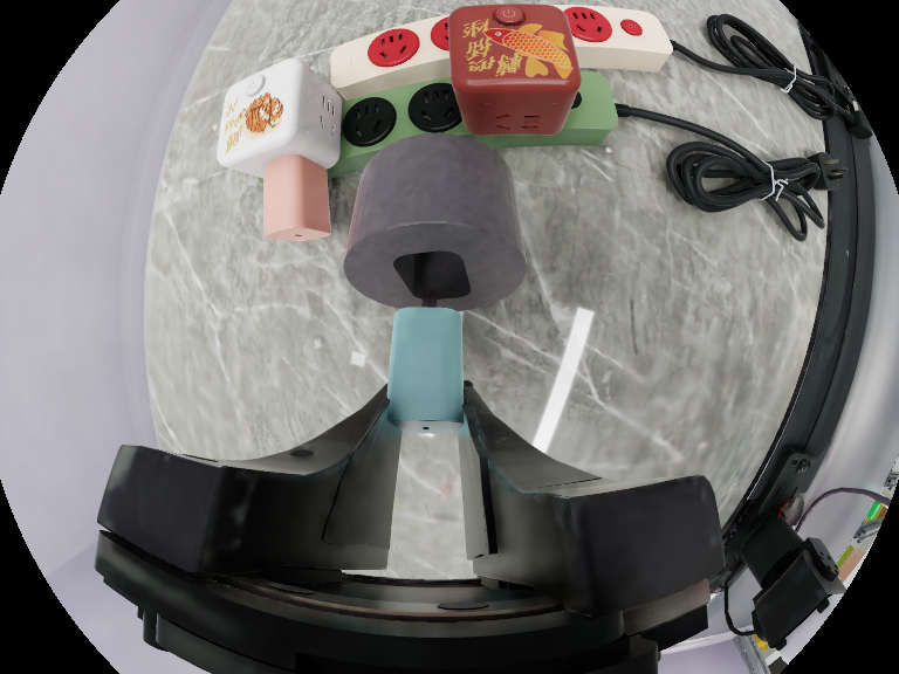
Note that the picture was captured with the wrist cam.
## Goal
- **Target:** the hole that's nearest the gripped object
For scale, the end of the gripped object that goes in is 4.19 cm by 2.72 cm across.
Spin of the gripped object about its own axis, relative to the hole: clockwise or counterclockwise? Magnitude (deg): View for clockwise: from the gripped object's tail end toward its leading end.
Clockwise, 13 deg
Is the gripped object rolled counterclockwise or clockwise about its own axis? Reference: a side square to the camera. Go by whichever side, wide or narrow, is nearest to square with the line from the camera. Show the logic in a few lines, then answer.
Across its leading end, its midline runs from (423, 297) to (437, 297)
Square to the camera, that would run from (423, 296) to (437, 297)
So it's rolled about 2° counterclockwise
=> Counterclockwise
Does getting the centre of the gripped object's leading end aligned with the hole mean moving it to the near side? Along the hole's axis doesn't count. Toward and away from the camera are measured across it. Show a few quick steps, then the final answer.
Leading end at (430, 297), hole at (434, 278)
Gap along the axis ≈ 6.5 mm
Pushed straight in, it lands at (430, 284)
Its miss has a component of 5.8 px to the far side
Scale that way ≈ 1.02 px/mm
Offset = 5.8 / 1.02 = 5.7 mm
=> Yes
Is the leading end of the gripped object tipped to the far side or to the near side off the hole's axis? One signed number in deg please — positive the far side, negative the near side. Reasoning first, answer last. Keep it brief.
If it were straight, the gripped object would be seen about 65° from end-on
It's seen about 60° from end-on
Its tail end leans 65 - 60 = 5° to the near side, so its leading end points to the far side
=> 5
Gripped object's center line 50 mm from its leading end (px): (426, 407)
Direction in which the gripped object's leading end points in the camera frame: [0.01, -0.92, 0.39]
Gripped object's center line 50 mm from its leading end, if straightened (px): (428, 408)
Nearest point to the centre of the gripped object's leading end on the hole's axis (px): (434, 291)
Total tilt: 5 deg
